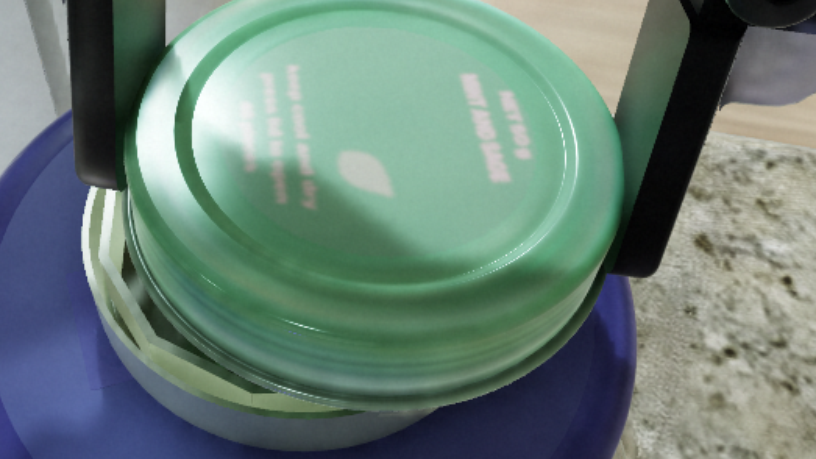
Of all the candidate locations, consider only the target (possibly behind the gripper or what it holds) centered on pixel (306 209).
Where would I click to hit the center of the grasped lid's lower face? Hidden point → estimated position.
x=370, y=193
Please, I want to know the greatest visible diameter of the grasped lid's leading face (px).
489 px
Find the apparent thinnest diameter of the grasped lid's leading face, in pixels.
374 px
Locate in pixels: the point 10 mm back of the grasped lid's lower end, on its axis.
x=376, y=148
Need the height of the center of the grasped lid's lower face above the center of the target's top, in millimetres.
4.9 mm
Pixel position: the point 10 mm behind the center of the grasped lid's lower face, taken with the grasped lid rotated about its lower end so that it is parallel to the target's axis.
x=375, y=150
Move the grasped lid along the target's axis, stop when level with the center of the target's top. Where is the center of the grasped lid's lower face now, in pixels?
x=367, y=213
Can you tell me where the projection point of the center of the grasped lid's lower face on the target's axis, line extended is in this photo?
x=307, y=190
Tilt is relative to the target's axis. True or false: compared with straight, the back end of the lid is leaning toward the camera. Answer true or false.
false
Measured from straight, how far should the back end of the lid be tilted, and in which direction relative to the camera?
2.8°, toward the camera
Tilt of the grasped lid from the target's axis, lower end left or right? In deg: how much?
Left, 0.7°
